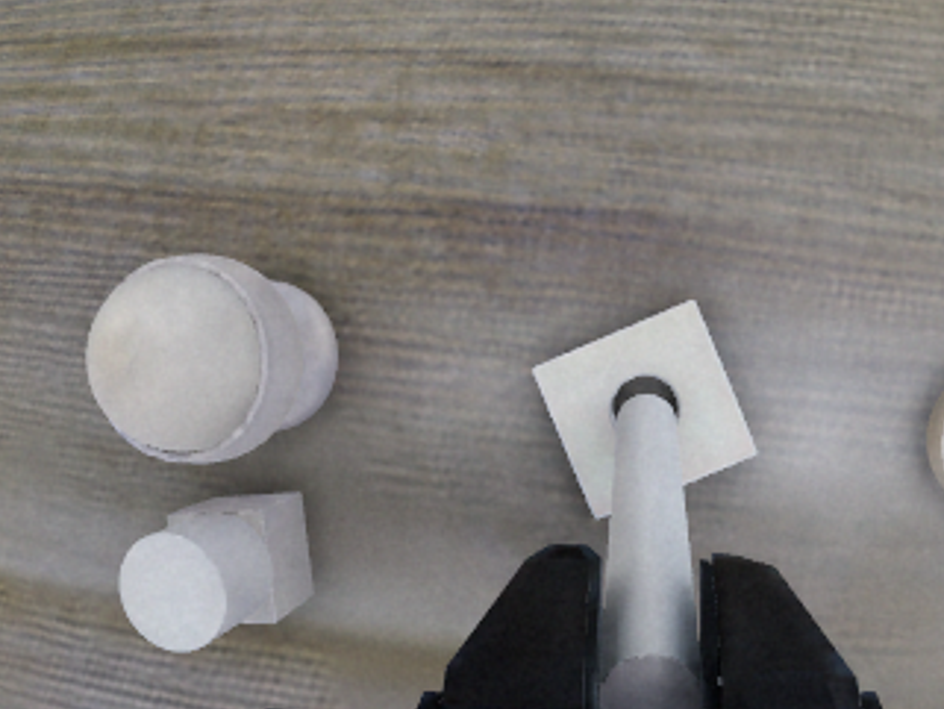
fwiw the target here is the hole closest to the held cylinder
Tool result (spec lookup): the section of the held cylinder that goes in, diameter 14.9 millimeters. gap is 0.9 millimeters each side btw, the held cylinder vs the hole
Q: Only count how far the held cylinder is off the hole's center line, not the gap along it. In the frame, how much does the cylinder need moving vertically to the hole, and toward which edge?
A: 3 mm, toward the top edge

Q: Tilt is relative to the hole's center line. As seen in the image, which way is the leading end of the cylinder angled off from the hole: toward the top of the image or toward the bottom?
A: top

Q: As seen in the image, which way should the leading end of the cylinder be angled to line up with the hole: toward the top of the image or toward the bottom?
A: bottom

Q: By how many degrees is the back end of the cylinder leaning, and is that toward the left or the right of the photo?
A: 2°, toward the right.

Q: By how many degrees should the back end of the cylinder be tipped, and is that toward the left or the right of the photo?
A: 2°, toward the left.
